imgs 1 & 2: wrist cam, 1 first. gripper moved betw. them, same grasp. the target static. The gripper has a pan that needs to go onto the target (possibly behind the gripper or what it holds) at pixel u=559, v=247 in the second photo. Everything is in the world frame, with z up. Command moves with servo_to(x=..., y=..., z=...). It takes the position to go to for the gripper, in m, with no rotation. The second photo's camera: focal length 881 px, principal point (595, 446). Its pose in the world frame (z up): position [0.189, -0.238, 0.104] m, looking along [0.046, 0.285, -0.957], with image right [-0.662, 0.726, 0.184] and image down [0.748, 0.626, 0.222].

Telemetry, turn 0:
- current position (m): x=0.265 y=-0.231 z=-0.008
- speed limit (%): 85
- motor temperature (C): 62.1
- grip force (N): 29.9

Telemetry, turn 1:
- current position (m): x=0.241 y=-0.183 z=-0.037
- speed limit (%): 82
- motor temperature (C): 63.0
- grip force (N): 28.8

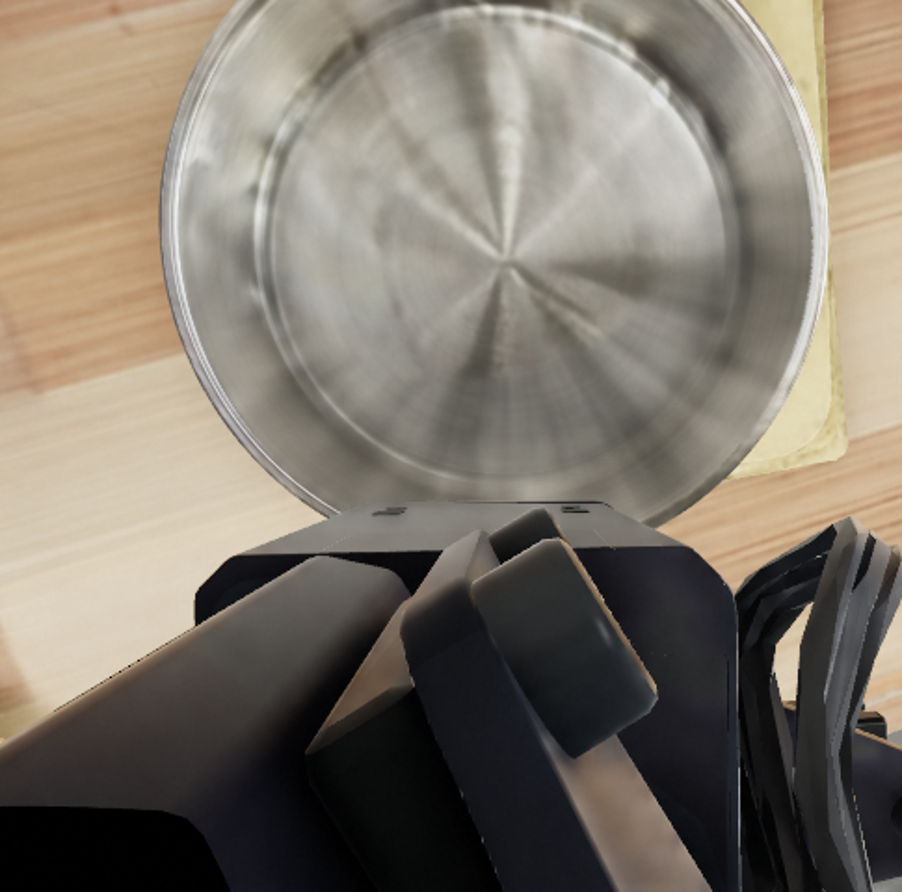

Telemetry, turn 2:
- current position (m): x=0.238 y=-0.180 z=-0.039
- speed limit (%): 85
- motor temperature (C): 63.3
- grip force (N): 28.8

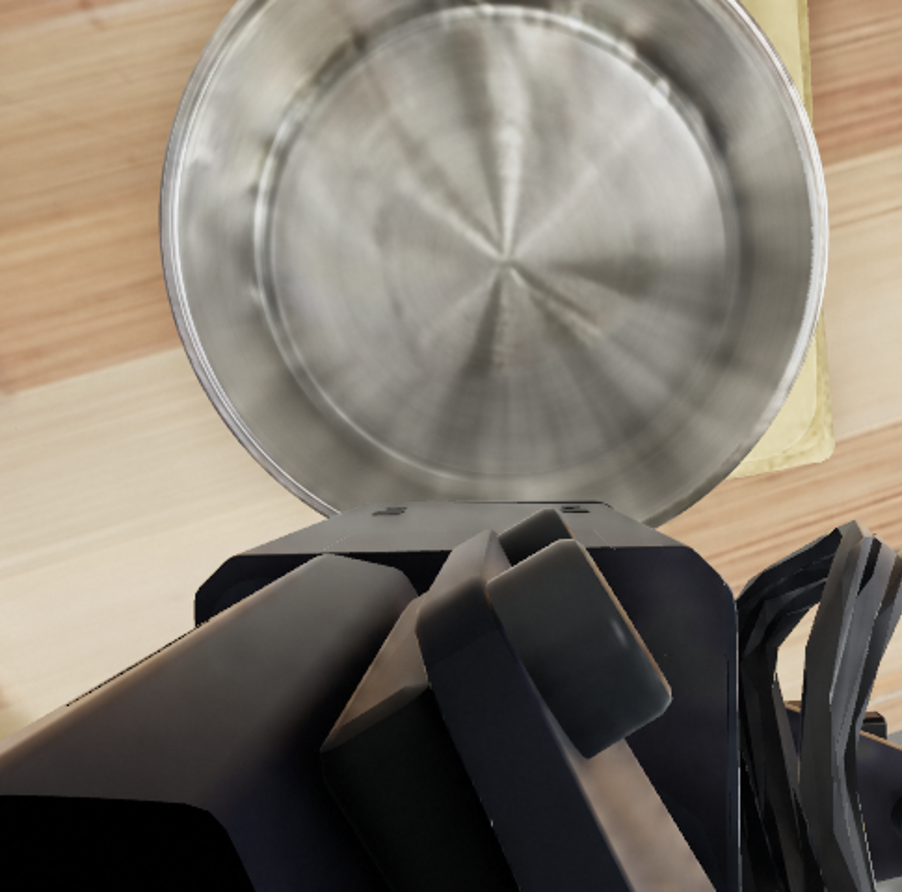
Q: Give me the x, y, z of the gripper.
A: x=0.238 y=-0.180 z=-0.039
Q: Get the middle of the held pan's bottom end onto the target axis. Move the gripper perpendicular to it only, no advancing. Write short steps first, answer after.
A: Now at x=0.238 y=-0.180 z=-0.039
Move by x=-0.009 y=0.007 z=0.000
x: 0.238 - 0.009 = 0.229
y: -0.180 + 0.007 = -0.173
z: -0.039 + 0.000 = -0.039
So: servo_to(x=0.229, y=-0.173, z=-0.039)
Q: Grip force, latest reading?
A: 28.8 N
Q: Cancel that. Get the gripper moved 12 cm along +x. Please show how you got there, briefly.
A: Now at x=0.238 y=-0.180 z=-0.039
Move by x=0.120 y=0.000 z=0.000
x: 0.238 + 0.120 = 0.358
y: -0.180 + 0.000 = -0.180
z: -0.039 + 0.000 = -0.039
So: servo_to(x=0.358, y=-0.180, z=-0.039)
